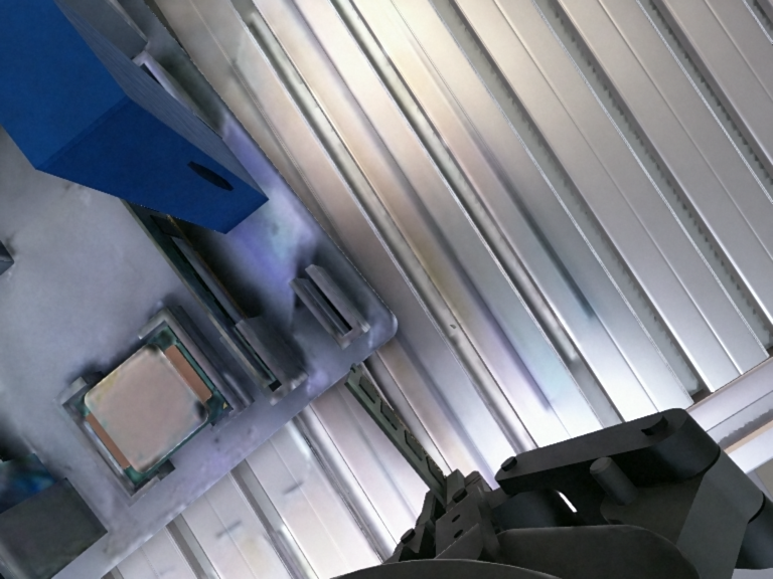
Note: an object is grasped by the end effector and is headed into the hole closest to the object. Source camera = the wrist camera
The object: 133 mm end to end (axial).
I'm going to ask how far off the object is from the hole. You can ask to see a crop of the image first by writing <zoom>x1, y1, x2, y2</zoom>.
<zoom>160, 119, 620, 579</zoom>
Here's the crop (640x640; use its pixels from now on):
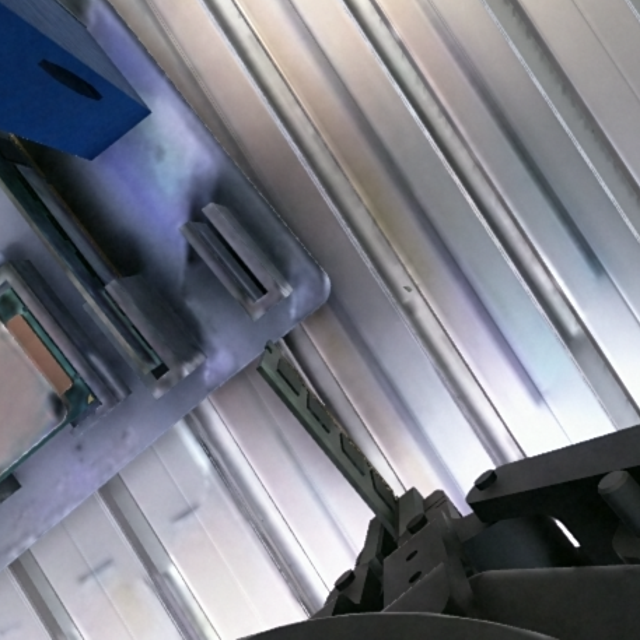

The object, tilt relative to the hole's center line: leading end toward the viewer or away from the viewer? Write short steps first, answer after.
If it were straight, the object would be seen about 94° from end-on
It's seen about 98° from end-on
Its tail end leans 98 - 94 = 4° away from the viewer, so its leading end points toward the viewer
Final answer: Toward

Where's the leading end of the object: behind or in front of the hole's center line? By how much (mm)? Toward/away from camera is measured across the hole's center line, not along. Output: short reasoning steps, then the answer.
Leading end at x=263, y=352, hole at x=74, y=82
Gap along the axis ≈ 82.5 mm
Pushed straight in, it lands at x=83, y=120
Its miss has a component of 37.1 px away from the viewer
Scale that way ≈ 1.81 px/mm
Offset = 37.1 / 1.81 = 20.5 mm
Final answer: Behind, 20.5 mm

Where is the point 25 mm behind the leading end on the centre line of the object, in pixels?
x=320, y=421

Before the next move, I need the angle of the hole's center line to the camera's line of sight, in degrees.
62°

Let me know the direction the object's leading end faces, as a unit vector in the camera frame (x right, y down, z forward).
[-0.63, -0.78, -0.03]

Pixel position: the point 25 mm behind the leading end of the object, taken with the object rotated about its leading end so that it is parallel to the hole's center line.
x=319, y=424
